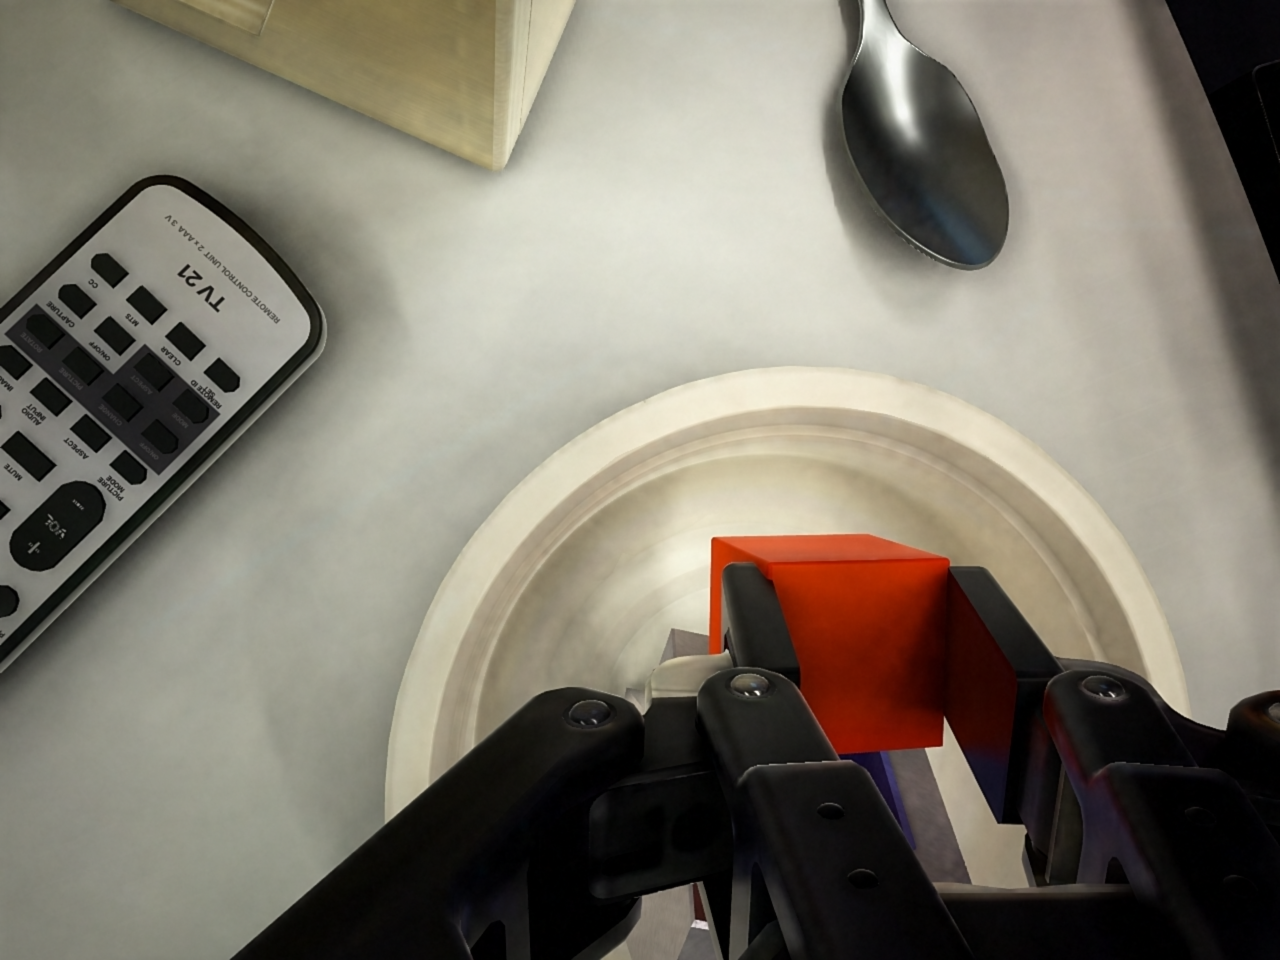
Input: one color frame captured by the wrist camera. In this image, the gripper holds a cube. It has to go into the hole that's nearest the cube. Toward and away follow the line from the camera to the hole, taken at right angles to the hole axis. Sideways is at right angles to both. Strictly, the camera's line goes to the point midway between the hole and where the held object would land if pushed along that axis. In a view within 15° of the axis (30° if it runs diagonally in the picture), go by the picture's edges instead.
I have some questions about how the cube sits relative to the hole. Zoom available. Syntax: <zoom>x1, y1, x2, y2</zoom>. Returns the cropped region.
<zoom>500, 300, 1160, 960</zoom>
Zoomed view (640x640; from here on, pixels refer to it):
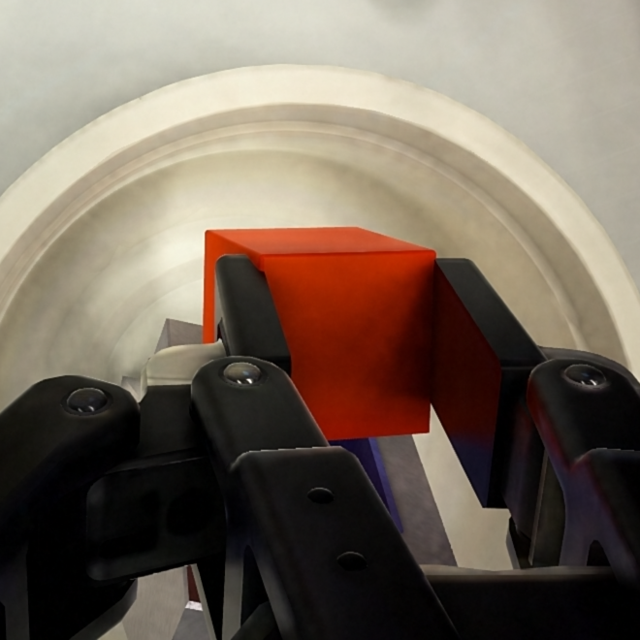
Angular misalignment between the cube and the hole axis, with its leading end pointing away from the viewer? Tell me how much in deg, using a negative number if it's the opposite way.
-18
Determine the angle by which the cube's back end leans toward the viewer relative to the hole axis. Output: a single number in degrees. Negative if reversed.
-18
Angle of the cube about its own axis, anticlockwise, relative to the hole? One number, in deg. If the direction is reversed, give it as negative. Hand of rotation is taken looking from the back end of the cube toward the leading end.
9
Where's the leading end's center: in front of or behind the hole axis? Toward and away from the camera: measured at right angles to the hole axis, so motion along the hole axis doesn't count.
In front
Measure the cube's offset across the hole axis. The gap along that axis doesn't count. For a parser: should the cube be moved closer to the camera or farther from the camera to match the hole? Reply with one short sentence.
It should be moved farther from the camera.
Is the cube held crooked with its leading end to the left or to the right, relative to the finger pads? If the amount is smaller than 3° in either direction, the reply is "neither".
neither
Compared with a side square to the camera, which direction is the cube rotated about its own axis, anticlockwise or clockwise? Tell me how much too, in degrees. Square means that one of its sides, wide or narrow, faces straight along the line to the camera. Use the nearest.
23° anticlockwise
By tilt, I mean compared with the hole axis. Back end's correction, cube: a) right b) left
a
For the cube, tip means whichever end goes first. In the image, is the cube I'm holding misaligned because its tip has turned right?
Yes
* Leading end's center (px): (308, 413)
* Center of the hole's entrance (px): (296, 446)
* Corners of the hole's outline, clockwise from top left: (209, 374), (358, 405), (394, 526), (223, 494)
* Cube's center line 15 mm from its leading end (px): (310, 325)
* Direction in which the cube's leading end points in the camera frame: [0.00, 1.00, 0.06]
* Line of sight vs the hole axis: 52°
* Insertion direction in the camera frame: [-0.26, 0.85, 0.46]
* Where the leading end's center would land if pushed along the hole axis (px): (283, 470)
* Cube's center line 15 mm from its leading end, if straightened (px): (339, 344)
